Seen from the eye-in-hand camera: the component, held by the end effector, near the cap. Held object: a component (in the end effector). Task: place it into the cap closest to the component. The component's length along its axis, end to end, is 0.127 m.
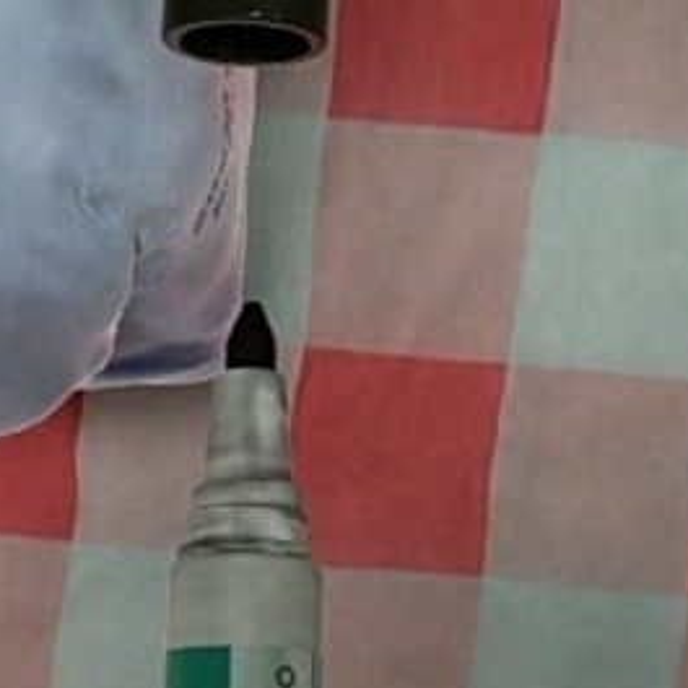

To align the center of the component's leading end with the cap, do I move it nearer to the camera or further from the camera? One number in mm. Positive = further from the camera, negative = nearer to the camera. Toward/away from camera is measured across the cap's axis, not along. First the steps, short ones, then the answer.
Leading end at [252, 303], cap at [244, 44]
Gap along the axis ≈ 23.9 mm
Pushed straight in, it lands at [264, 46]
Its miss has a component of 1.2 px further from the camera
Scale that way ≈ 2.98 px/mm
Offset = 1.2 / 2.98 = 0.4 mm
So: -0.4
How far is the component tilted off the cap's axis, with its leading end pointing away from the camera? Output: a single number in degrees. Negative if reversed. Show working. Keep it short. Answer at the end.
If it were straight, the component would be seen about 83° from end-on
It's seen about 70° from end-on
Its back end leans 83 - 70 = 13° nearer to the camera, so its leading end points further from the camera
So: 13
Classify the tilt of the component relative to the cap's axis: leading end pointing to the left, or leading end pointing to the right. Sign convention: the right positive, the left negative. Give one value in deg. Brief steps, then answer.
Leading end at [252, 303]
30 mm back along its center line: [244, 601]
If it were straight, that would be at [238, 604]
The difference has a component of 6.2 px to the right
At about 9.79 px/mm, that's 6.2 / 9.79 = 0.6 mm
Its back end leans asin(0.6 / 30) = 1° that way, so its leading end points to the left
So: -1
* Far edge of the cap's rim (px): [244, 62]
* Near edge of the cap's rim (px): [244, 24]
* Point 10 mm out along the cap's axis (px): [239, 154]
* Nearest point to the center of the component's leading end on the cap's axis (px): [232, 302]
